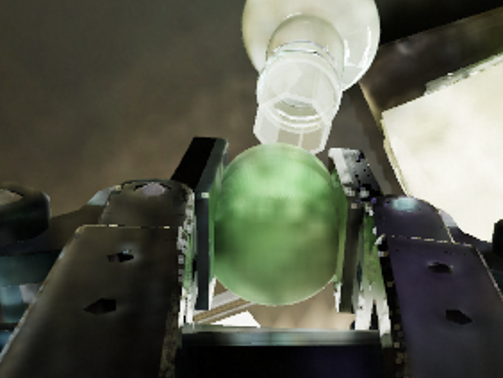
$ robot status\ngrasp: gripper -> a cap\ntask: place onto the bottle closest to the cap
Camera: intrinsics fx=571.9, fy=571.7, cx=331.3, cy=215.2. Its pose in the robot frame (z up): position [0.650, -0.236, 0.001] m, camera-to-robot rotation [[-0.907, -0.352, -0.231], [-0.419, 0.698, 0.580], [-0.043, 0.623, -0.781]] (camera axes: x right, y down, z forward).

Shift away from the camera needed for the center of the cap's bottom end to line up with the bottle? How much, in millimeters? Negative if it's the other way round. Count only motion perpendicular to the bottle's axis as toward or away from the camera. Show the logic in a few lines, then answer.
Leading end at (277, 194), bottle at (292, 128)
Gap along the axis ≈ 31.3 mm
Pushed straight on, it lands at (291, 123)
Its miss has a component of 5.0 px toward the camera
Scale that way ≈ 3.34 px/mm
Offset = 5.0 / 3.34 = 1.5 mm
Answer: +1.5
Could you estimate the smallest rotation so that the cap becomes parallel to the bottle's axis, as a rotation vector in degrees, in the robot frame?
[-8, 3, 0]
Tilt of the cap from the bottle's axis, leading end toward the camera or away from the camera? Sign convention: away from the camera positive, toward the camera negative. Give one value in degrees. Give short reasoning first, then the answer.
If it were straight, the cap would be seen about 37° from end-on
It's seen about 30° from end-on
Its rear end leans 37 - 30 = 7° toward the camera, so its leading end points away from the camera
Answer: +7
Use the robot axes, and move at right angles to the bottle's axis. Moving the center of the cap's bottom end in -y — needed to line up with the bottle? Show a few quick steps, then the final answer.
Move right ≈ 0.5 mm, along [-0.98, -0.22, 0.00]
Move away from the camera ≈ 1.5 mm, along [-0.22, 0.98, 0.00]
y: 0.5 × -0.22 + 1.5 × 0.98 = 1.4 mm
Answer: No
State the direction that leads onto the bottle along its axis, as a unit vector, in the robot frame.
[0.00, 0.00, -1.00]
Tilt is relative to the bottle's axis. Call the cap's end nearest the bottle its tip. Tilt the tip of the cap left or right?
Right
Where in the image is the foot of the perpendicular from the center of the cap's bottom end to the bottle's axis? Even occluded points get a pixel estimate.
(278, 200)
